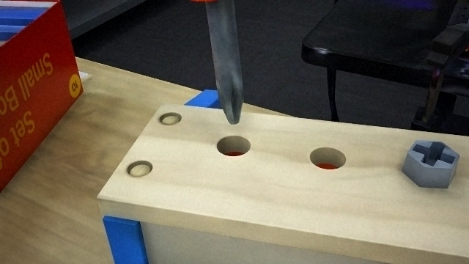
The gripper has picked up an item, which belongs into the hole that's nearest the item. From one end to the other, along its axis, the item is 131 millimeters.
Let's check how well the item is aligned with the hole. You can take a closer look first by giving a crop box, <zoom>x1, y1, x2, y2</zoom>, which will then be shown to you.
<zoom>150, 40, 310, 200</zoom>
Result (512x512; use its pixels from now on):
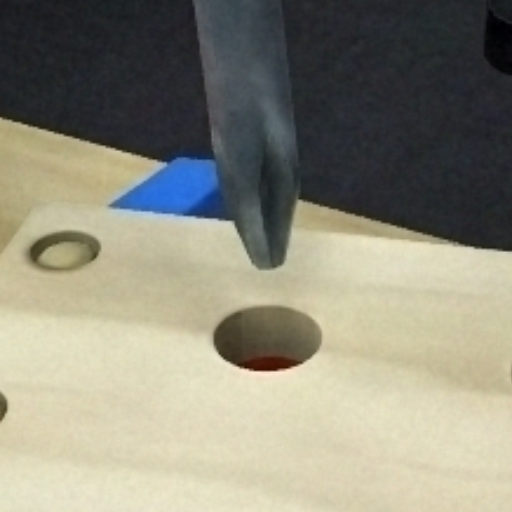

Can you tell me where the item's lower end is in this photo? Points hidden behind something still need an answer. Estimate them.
(269, 264)

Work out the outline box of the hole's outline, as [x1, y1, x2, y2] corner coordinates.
[214, 304, 321, 370]

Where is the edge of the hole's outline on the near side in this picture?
(269, 370)

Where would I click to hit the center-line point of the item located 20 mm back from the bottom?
(251, 120)

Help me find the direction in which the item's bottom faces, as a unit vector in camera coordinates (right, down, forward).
[0.11, 0.88, 0.46]

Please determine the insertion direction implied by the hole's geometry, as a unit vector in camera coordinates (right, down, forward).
[0.03, 0.81, 0.58]

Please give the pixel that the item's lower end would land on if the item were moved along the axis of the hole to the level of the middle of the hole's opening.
(272, 347)

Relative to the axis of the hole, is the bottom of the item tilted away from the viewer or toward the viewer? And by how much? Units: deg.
8° toward

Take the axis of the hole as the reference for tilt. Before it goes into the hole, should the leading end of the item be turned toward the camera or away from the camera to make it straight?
away

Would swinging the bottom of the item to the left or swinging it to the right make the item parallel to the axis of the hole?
Left

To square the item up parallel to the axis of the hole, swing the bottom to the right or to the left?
Left

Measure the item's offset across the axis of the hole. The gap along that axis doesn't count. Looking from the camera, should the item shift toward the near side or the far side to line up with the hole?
Far side
